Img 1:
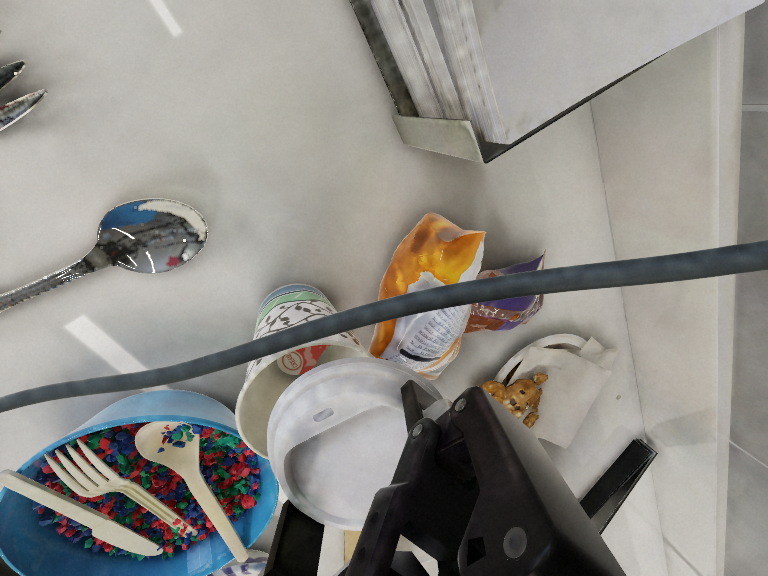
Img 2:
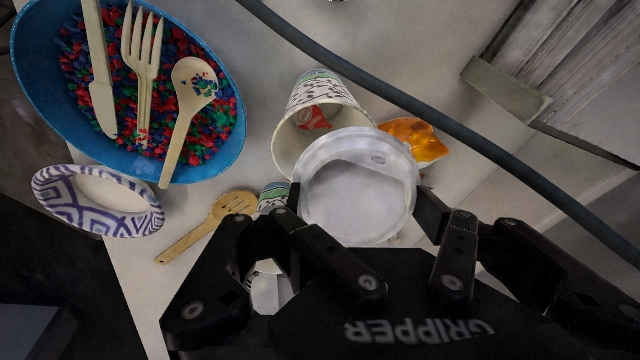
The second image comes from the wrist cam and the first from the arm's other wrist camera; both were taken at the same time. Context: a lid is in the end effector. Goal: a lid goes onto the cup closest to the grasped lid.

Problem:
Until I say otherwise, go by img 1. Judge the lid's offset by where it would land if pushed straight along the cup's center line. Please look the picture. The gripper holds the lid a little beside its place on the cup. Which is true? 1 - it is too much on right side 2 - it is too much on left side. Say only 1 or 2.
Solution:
1
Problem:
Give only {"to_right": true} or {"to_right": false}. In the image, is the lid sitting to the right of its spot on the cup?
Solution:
{"to_right": true}
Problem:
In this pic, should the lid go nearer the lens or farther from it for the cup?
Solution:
Farther
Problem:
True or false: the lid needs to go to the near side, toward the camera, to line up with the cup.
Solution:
False
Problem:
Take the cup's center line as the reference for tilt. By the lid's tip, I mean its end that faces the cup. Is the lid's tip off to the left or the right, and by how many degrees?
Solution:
The right, 15°
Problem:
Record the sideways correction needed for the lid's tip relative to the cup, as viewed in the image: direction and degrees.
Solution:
Left, 15°
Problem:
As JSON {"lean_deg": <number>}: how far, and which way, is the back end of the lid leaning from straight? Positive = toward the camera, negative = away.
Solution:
{"lean_deg": 11}
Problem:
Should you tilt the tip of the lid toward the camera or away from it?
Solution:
toward
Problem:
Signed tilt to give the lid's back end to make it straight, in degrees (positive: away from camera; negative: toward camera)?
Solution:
+11°
